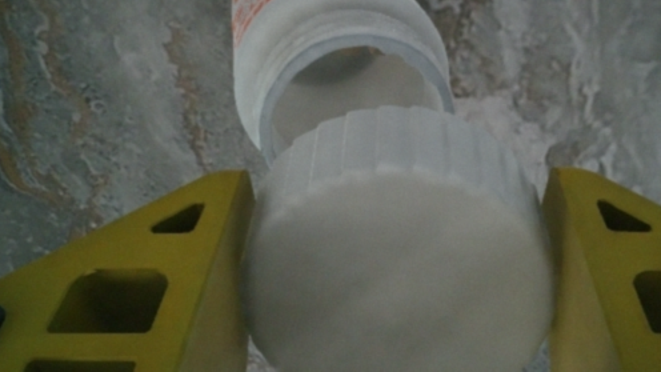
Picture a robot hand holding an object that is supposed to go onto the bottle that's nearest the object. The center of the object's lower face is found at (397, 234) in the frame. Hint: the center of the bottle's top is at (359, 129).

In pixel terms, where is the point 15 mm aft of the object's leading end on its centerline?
(397, 303)

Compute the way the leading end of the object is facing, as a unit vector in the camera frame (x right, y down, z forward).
[0.02, -0.48, 0.88]

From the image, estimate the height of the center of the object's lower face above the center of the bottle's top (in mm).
35 mm

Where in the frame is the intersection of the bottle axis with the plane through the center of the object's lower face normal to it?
(395, 229)

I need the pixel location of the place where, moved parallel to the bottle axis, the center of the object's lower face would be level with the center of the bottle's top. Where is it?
(361, 133)

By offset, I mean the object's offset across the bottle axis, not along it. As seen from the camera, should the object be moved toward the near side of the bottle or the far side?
near

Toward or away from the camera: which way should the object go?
Toward the camera

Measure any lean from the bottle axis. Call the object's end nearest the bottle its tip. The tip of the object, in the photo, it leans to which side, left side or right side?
right

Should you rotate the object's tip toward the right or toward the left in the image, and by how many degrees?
Toward the left, 11°

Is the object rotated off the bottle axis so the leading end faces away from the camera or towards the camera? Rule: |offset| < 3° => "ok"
ok
